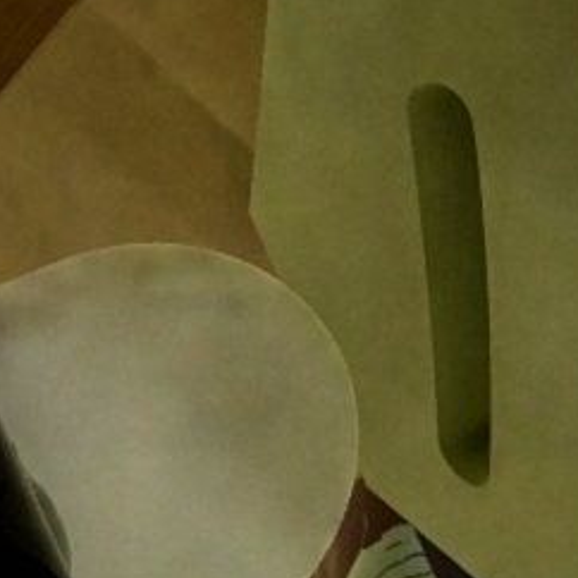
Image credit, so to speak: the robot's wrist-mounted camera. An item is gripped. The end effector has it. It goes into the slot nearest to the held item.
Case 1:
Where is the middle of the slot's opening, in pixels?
x=457, y=308

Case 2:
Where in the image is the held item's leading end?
x=347, y=390

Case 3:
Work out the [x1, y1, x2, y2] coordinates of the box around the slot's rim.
[409, 82, 491, 485]

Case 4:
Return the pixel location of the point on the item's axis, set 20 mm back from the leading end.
x=188, y=471

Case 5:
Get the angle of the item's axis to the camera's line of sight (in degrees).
65

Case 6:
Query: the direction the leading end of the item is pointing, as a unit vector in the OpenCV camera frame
[0.88, -0.39, 0.29]

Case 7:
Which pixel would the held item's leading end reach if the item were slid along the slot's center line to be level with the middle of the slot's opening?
x=447, y=338

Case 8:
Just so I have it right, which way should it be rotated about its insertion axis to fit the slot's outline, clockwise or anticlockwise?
Clockwise

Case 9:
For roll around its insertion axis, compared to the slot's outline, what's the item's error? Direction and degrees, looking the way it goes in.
Counterclockwise 4°

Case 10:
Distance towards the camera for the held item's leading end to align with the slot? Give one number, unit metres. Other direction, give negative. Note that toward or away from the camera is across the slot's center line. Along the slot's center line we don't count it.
0.0048

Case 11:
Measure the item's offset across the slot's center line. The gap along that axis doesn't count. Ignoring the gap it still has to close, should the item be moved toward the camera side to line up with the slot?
Yes

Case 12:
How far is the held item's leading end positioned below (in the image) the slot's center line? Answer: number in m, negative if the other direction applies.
0.0025

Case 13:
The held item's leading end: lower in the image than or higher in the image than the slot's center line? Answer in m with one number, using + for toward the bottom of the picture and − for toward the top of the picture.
0.0025
